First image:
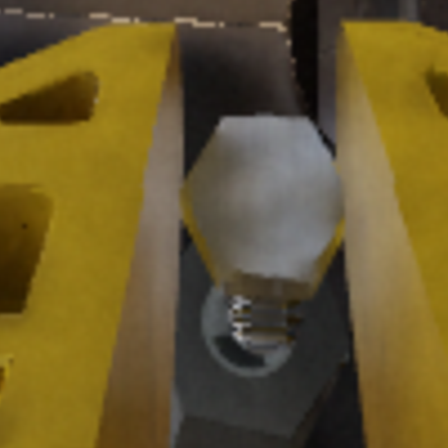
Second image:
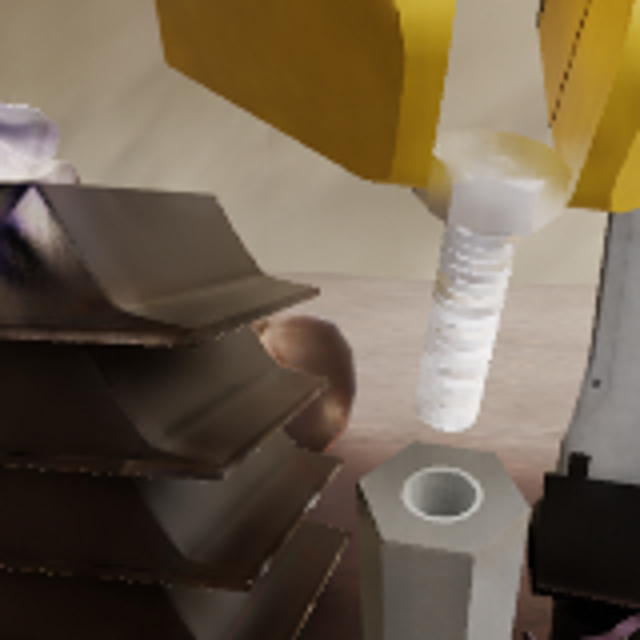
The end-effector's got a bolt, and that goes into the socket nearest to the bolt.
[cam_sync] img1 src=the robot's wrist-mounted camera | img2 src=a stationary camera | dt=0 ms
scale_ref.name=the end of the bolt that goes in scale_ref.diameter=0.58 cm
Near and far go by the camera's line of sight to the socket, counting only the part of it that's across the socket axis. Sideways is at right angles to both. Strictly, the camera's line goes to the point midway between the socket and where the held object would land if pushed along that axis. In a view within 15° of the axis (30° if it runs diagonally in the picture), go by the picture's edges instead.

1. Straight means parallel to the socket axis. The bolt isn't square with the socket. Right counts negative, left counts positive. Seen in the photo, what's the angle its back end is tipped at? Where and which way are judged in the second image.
-7°

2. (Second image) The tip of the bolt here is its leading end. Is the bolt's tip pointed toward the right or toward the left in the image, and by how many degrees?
Toward the left, 7°

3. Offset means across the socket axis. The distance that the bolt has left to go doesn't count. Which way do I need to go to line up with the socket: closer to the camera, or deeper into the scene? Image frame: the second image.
Closer to the camera.

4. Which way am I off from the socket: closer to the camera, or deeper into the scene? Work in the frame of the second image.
Deeper into the scene.
